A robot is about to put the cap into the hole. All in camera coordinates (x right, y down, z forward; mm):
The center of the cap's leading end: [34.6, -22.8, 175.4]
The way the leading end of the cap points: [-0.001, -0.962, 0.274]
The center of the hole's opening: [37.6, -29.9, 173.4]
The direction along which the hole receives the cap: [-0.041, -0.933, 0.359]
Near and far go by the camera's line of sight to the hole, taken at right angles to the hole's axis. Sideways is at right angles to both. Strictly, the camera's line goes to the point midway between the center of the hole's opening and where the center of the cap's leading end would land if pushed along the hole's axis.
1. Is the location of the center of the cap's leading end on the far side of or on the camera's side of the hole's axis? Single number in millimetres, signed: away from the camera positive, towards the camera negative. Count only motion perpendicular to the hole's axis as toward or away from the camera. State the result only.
3.5

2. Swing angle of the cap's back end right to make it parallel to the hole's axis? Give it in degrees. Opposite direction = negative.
3.5

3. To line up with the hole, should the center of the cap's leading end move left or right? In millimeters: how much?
Right, 4.2 mm

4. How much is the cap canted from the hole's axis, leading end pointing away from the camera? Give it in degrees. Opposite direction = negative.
-4.4
